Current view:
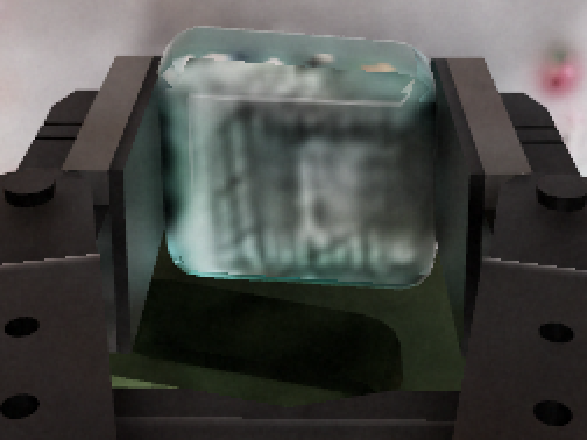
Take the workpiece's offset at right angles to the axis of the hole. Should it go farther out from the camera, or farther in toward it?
Farther in toward the camera, 8 mm.

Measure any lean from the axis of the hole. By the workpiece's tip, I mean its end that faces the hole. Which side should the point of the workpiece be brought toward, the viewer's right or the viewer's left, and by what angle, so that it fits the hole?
The viewer's left, 7°

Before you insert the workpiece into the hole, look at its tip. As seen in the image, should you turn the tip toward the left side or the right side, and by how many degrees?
The left side, 7 degrees

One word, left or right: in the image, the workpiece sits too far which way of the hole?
right

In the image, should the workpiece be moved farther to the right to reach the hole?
No
